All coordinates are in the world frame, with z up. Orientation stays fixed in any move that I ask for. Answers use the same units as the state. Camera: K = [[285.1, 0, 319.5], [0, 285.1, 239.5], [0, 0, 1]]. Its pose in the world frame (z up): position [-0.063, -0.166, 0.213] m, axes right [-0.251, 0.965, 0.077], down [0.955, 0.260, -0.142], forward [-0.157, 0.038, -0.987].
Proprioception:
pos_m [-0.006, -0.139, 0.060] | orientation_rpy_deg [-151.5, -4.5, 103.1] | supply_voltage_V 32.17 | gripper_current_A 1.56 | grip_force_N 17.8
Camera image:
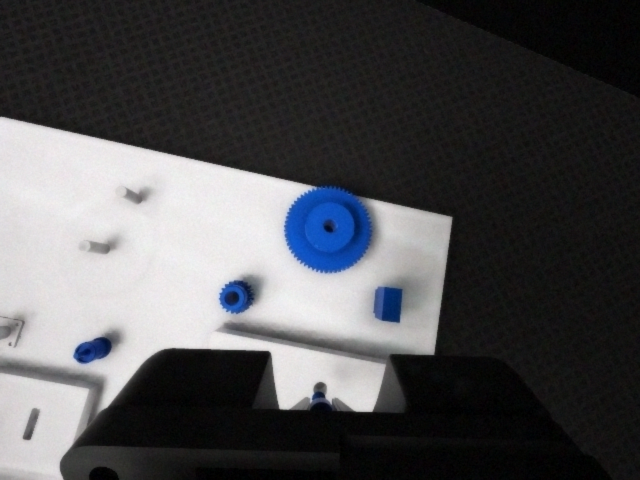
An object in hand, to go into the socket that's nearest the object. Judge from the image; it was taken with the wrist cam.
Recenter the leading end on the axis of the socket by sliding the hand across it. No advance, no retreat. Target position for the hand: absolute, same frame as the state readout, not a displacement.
[-0.005, -0.136, 0.060]

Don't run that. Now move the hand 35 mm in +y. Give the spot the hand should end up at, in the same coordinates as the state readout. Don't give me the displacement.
[-0.006, -0.104, 0.060]
